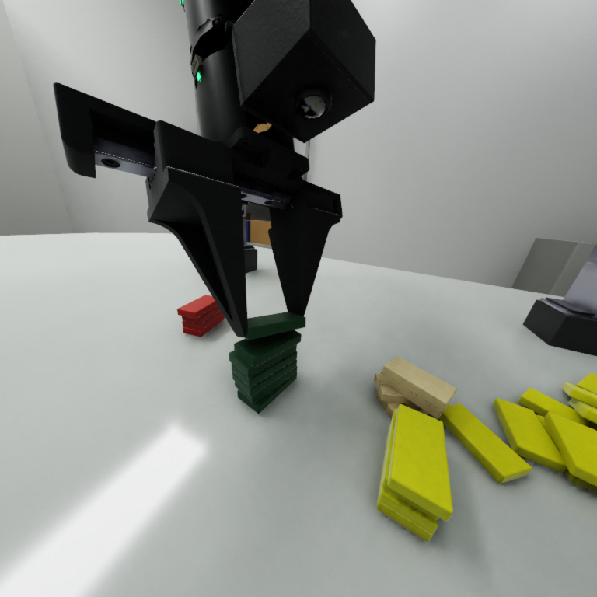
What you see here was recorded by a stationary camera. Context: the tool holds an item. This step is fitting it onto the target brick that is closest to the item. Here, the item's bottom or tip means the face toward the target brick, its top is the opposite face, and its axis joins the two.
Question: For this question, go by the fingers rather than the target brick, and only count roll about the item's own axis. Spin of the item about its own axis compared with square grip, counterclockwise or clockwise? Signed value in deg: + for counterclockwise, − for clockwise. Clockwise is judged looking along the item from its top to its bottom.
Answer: -6.2
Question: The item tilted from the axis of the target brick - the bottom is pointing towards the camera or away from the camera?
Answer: Towards
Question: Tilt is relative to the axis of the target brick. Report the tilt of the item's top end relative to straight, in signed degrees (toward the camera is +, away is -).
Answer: -13.0°
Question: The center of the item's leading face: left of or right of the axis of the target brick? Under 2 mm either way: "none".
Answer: none
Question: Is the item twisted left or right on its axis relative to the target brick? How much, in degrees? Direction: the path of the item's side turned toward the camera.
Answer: 10.9 deg left
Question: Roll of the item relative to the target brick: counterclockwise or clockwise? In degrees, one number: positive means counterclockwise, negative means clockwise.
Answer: -10.9
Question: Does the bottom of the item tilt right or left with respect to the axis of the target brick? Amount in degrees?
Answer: 3.2 deg right
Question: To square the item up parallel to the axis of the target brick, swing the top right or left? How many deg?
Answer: 3.2 deg right
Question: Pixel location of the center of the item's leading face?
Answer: [271, 329]
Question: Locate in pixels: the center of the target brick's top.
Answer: [269, 338]
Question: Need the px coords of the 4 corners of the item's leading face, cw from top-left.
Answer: [234, 331], [288, 320], [306, 327], [248, 340]
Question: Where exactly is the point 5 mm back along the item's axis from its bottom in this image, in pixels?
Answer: [271, 321]
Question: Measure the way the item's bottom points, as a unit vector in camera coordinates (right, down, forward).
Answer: [0.00, 0.99, 0.16]
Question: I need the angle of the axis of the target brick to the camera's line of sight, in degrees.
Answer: 57.1
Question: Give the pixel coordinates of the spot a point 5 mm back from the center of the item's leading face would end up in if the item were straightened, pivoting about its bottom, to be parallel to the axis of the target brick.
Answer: [271, 322]
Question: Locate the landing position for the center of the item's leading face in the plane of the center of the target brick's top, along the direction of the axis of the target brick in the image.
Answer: [270, 338]
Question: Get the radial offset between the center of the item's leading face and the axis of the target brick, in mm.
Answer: 0.6
